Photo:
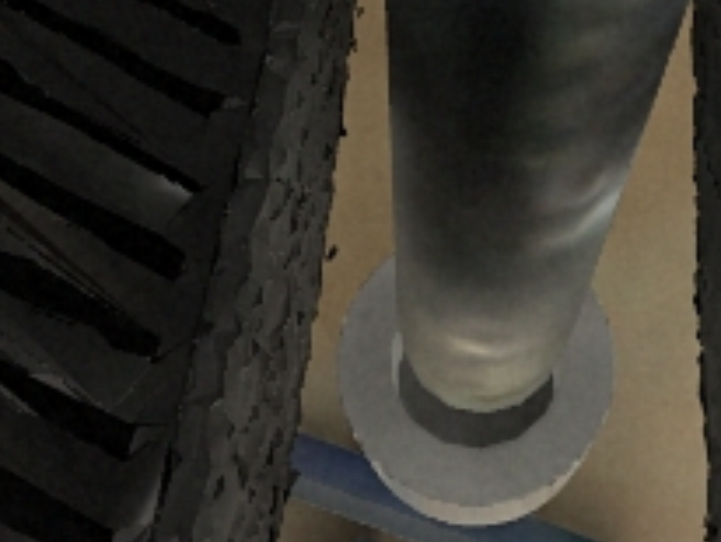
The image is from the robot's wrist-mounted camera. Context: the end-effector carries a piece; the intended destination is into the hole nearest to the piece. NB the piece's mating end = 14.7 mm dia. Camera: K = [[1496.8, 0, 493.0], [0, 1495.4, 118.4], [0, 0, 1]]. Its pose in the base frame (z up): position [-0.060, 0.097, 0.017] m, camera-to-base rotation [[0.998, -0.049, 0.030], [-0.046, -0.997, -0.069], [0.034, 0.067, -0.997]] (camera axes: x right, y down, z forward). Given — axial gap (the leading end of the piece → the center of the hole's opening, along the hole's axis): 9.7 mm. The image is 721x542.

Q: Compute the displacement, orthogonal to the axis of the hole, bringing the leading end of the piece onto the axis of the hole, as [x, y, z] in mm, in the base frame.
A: [-0.5, -0.3, 0.1]

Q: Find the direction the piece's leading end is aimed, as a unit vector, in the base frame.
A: [-0.04, -0.46, -0.89]

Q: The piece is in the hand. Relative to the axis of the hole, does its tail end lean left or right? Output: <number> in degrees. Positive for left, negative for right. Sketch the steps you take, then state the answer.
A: Leading end at [481, 338]
50 mm back along its center line: [518, 96]
If it were straight, that would be at [486, 172]
The difference has a component of 32.0 px right
At about 18.13 px/mm, that's 32.0 / 18.13 = 1.8 mm
Its tail end leans asin(1.8 / 50) = 2° that way, so its leading end points left
So: -2

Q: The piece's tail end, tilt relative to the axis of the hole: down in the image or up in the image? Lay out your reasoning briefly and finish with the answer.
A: Leading end at [481, 338]
50 mm back along its center line: [518, 96]
If it were straight, that would be at [486, 172]
The difference has a component of 77.5 px up in the image
At about 17.22 px/mm, that's 77.5 / 17.22 = 4.5 mm
Its tail end leans asin(4.5 / 50) = 5° that way, so its leading end points down in the image
So: Up
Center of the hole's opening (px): [476, 361]
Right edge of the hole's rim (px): [562, 361]
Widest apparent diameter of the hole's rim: 172 px
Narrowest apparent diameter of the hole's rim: 168 px
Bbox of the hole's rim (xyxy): [391, 278, 561, 447]
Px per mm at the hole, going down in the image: 10.8
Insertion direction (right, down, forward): [-0.01, 0.32, 0.95]
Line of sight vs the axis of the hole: 9°
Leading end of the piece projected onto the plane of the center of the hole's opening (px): [480, 357]
